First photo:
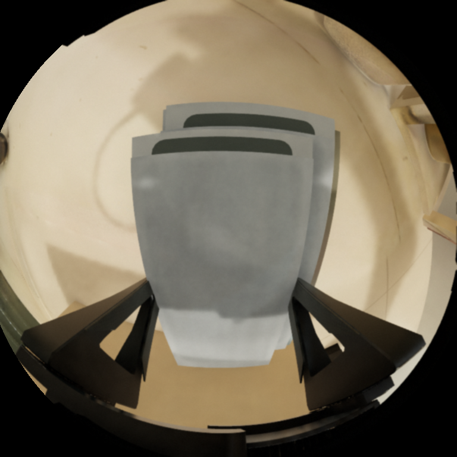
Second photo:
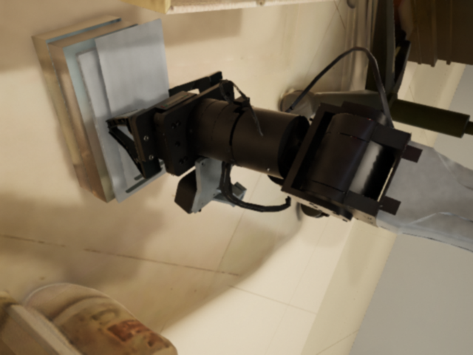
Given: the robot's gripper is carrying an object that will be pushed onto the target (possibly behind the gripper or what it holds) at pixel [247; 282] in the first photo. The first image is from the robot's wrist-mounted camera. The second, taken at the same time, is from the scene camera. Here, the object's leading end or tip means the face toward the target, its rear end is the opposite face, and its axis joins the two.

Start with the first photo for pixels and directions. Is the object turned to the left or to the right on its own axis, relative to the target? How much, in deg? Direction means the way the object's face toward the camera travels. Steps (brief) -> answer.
Across its leading end, its midline runs from (153,298) to (290,297)
Matched to the target, that would run from (153,298) to (291,297)
So it's rolled about 1° to the right
So: 1 deg right
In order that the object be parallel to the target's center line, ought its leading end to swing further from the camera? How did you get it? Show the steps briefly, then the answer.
If it were straight, the object would be seen about 45° from end-on
It's seen about 43° from end-on
Its rear end leans 45 - 43 = 2° nearer to the camera, so its leading end points further from the camera
So: No
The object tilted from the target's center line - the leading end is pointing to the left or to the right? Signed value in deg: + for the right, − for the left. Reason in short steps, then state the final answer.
Leading end at (222,301)
10 mm back along its center line: (222,314)
If it were straight, that would be at (222,314)
The difference has a component of 0.3 px to the right
At about 1.89 px/mm, that's 0.3 / 1.89 = 0.2 mm
Its rear end leans asin(0.2 / 10) = 1° that way, so its leading end points to the left
So: -1
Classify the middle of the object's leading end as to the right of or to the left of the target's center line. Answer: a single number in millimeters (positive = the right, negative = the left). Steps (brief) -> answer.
Leading end at (222,301), target at (247,282)
Gap along the axis ≈ 4.8 mm
Pushed straight on, it lands at (222,296)
Its miss has a component of 26.1 px to the left
Scale that way ≈ 1.72 px/mm
Offset = 26.1 / 1.72 = 15.2 mm
So: -15.2
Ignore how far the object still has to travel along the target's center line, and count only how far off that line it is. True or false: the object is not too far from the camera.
False
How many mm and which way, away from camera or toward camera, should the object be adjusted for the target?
9.2 mm toward the camera.
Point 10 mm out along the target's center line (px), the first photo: (249,294)
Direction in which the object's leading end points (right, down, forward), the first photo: [-0.03, -0.32, 0.95]
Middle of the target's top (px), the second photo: (132,120)
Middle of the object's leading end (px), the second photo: (142,108)
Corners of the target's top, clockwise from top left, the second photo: (79,55), (146,31), (170,166), (119,200)
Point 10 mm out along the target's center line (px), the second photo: (138,122)
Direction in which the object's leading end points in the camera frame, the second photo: [-0.79, -0.36, 0.50]
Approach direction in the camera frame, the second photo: [-0.79, -0.32, 0.52]
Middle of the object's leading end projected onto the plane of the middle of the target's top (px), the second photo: (140,107)
